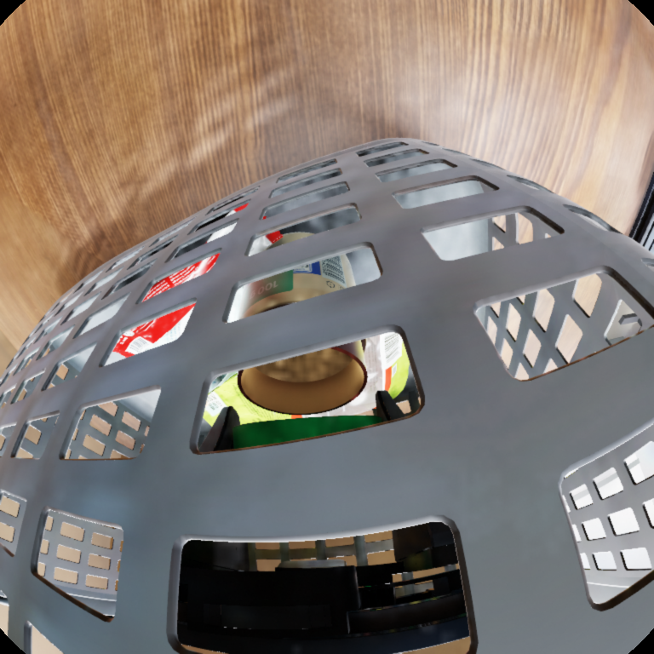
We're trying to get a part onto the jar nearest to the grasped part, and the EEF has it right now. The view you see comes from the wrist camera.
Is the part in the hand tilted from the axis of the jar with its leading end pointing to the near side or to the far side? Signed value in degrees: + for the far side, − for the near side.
-20
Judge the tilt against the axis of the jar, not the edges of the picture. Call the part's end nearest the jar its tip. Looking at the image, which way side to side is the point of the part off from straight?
Left
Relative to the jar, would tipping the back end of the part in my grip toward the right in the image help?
No
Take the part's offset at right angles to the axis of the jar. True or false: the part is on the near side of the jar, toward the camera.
False
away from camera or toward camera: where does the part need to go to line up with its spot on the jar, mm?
toward camera, 8.9 mm
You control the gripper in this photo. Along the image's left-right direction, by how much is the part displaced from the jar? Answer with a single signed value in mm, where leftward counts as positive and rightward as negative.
-1.2 mm
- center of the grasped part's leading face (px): [307, 426]
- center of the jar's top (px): [302, 385]
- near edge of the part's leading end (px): [308, 417]
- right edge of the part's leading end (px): [379, 419]
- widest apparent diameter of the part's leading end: 149 px
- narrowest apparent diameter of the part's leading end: 15 px
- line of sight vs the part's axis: 85 deg
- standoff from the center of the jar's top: 16.1 mm
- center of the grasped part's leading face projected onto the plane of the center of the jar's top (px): [305, 395]
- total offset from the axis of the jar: 9.0 mm
